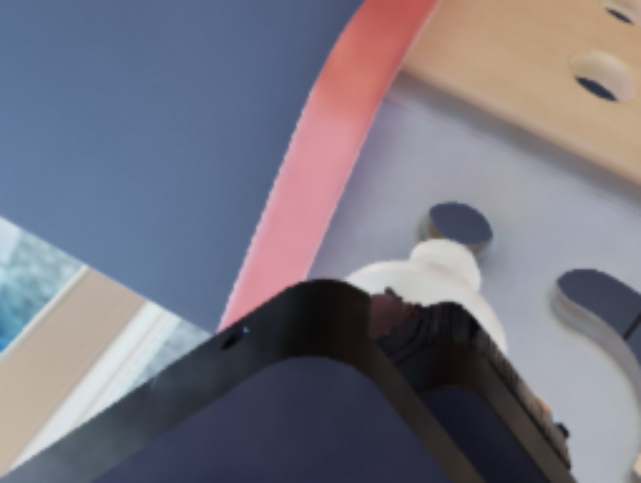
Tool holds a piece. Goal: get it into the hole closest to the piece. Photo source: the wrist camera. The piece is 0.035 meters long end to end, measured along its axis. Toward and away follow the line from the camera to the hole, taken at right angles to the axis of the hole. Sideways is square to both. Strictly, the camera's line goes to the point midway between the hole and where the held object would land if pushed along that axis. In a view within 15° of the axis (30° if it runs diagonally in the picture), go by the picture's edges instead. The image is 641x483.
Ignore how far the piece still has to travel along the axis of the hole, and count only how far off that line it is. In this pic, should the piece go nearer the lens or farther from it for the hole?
Nearer
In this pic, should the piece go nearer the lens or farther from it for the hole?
Nearer
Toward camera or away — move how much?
4.6 mm toward the camera.
